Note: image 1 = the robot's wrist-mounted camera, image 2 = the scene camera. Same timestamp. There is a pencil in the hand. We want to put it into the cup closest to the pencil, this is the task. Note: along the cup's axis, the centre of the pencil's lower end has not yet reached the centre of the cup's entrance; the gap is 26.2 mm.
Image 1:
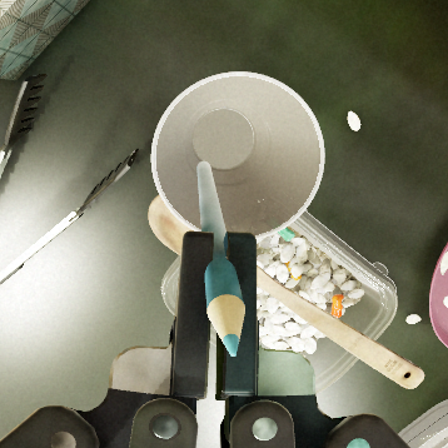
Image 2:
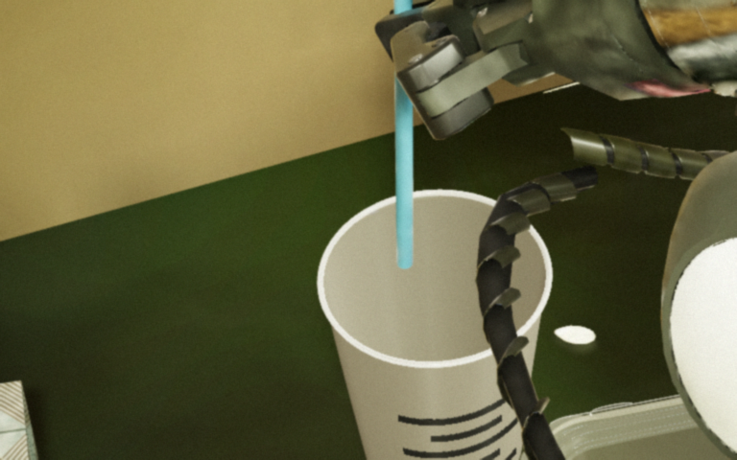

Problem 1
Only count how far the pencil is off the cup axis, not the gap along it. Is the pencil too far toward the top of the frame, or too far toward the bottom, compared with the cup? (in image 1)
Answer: Too far toward the bottom
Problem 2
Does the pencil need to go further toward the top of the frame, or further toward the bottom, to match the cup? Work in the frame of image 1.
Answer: Further toward the top
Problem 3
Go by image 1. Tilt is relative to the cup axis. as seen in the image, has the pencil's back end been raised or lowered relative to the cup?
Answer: it's been lowered.
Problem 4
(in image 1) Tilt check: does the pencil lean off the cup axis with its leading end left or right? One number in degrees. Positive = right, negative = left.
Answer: -0.9
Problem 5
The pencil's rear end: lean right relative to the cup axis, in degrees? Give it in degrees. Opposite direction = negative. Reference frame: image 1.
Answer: 0.9
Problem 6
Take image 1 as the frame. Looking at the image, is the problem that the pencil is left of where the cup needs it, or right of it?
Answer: It's left of it.
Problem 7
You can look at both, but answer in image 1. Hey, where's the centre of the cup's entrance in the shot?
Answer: (239, 158)
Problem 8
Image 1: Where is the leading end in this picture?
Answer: (203, 167)
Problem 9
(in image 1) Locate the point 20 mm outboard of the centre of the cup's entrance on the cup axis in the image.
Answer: (242, 162)
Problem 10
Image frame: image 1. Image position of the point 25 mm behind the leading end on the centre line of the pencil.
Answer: (205, 176)
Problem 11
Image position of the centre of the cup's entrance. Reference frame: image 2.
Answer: (434, 274)
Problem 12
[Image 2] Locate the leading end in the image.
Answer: (404, 263)
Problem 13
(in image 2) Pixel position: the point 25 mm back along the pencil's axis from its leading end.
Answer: (404, 223)
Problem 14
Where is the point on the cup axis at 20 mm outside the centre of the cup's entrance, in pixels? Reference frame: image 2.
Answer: (432, 242)
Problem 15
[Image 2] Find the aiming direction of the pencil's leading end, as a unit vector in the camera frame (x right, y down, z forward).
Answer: [0.01, 0.66, 0.75]
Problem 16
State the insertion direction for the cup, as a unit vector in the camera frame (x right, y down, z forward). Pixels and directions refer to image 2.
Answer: [0.06, 0.67, 0.74]
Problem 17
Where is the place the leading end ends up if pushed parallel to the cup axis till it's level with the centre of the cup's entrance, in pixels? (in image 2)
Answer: (407, 305)
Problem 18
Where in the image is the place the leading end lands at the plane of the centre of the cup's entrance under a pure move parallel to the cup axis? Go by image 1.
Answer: (203, 161)
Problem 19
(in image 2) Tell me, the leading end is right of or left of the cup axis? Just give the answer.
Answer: Left
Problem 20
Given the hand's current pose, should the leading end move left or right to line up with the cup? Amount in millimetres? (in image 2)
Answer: 11.8 mm right
